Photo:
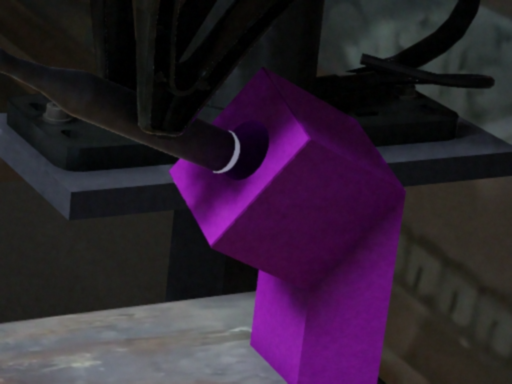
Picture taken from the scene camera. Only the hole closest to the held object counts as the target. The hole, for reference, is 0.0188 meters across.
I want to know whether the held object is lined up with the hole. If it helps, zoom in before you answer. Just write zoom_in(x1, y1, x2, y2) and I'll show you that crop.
zoom_in(110, 30, 350, 270)
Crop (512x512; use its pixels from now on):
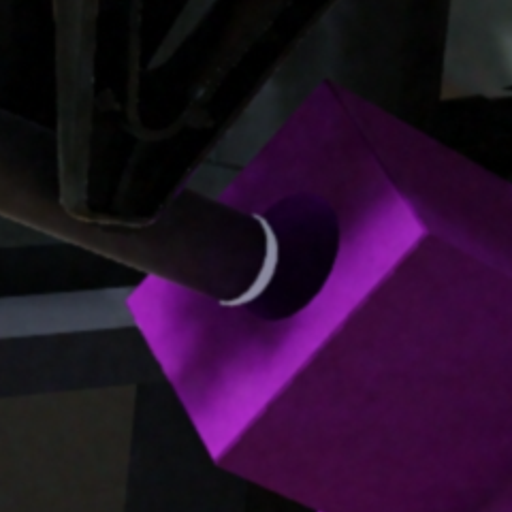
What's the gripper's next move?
Tilt the held object's rear end 4° up in the image, pivoting on its leading end. Shift the held object 3.3 mm up in the image and 4.1 mm closer to the camera. Then guide it straight in.
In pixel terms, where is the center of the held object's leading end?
(253, 265)
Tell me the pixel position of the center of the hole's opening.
(287, 256)
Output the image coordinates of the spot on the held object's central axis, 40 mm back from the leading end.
(36, 176)
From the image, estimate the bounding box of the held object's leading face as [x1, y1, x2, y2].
[223, 223, 283, 306]
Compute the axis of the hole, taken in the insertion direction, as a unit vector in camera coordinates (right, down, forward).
[0.66, 0.33, 0.68]
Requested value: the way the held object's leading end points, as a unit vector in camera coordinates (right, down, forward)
[0.70, 0.28, 0.66]
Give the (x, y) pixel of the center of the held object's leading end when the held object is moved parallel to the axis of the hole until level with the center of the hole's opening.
(259, 268)
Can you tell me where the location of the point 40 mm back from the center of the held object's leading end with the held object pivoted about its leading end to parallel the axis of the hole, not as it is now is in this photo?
(48, 161)
